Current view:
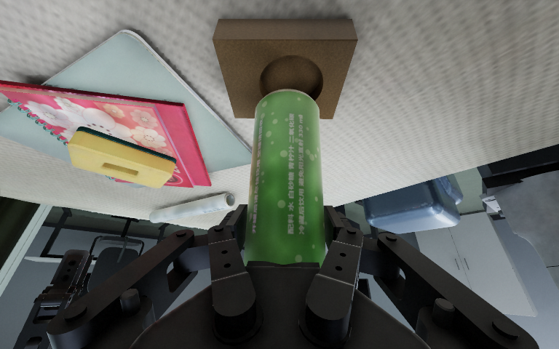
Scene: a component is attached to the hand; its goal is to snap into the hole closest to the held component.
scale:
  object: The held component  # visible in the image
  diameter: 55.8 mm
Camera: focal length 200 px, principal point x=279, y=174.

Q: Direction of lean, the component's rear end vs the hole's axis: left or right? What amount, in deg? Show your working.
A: Leading end at x=287, y=108
50 mm back along its center line: x=286, y=159
If it were straight, that would be at x=286, y=154
The difference has a component of 0.8 px left
At about 1.26 px/mm, that's 0.8 / 1.26 = 0.6 mm
Its rear end leans asin(0.6 / 50) = 1° that way, so its leading end points right
So: left, 1°
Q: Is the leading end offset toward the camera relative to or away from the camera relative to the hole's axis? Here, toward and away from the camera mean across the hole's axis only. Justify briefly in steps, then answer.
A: Leading end at x=287, y=108, hole at x=290, y=86
Gap along the axis ≈ 18.4 mm
Pushed straight in, it lands at x=287, y=93
Its miss has a component of 7.0 px away from the camera
Scale that way ≈ 0.92 px/mm
Offset = 7.0 / 0.92 = 7.6 mm
So: away
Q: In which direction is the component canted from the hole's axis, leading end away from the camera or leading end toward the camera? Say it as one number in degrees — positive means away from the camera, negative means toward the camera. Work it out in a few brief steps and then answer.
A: If it were straight, the component would be seen about 44° from end-on
It's seen about 53° from end-on
Its rear end leans 53 - 44 = 9° away from the camera, so its leading end points toward the camera
So: -9
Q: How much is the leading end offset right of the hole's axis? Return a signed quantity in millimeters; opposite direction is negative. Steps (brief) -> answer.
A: Leading end at x=287, y=108, hole at x=290, y=86
Gap along the axis ≈ 18.4 mm
Pushed straight in, it lands at x=287, y=93
Its miss has a component of 3.8 px left
Scale that way ≈ 1.09 px/mm
Offset = 3.8 / 1.09 = 3.5 mm
So: -3.5
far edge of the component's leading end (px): x=287, y=123
